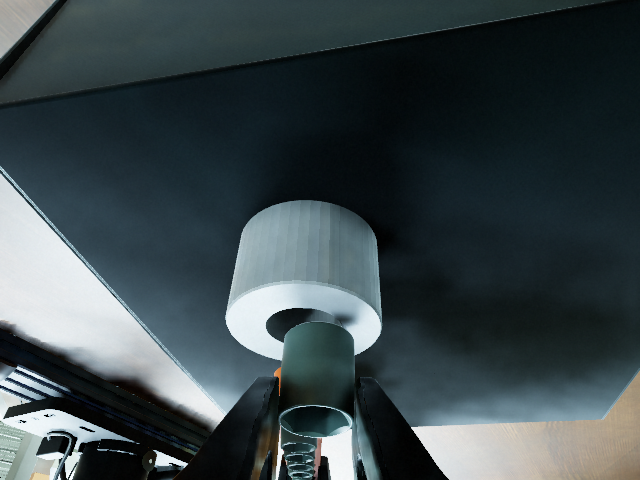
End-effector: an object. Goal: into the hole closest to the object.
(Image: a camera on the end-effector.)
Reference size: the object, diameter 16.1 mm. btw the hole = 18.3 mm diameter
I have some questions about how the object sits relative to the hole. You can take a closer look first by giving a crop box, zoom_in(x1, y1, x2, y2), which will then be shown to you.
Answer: zoom_in(240, 240, 430, 430)
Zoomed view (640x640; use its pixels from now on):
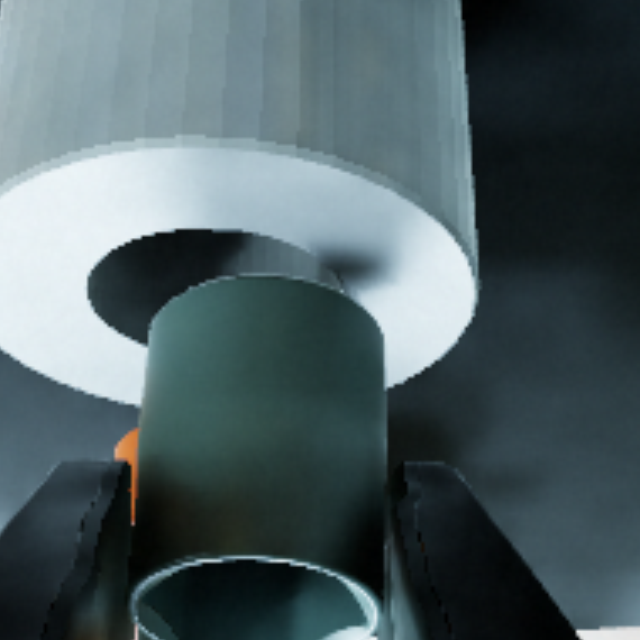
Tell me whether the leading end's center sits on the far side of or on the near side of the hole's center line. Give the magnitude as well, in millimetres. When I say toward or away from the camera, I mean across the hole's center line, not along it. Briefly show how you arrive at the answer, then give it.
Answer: Leading end at (266, 337), hole at (214, 298)
Gap along the axis ≈ 4.2 mm
Pushed straight in, it lands at (269, 283)
Its miss has a component of 17.1 px to the near side
Scale that way ≈ 7.28 px/mm
Offset = 17.1 / 7.28 = 2.3 mm
Answer: near side, 2.3 mm
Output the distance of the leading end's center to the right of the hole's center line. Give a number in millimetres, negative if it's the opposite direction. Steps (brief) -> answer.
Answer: Leading end at (266, 337), hole at (214, 298)
Gap along the axis ≈ 4.2 mm
Pushed straight in, it lands at (269, 283)
Its miss has a component of 53.5 px right
Scale that way ≈ 14.18 px/mm
Offset = 53.5 / 14.18 = 3.8 mm
Answer: 3.8
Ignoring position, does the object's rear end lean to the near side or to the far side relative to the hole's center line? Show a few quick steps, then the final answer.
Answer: Leading end at (266, 337)
10 mm back along its center line: (260, 473)
If it were straight, that would be at (261, 478)
The difference has a component of 4.4 px to the near side
At about 6.65 px/mm, that's 4.4 / 6.65 = 0.7 mm
Its rear end leans asin(0.7 / 10) = 4° that way, so its leading end points to the far side
Answer: near side
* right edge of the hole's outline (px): (343, 304)
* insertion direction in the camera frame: [0.03, -0.75, 0.66]
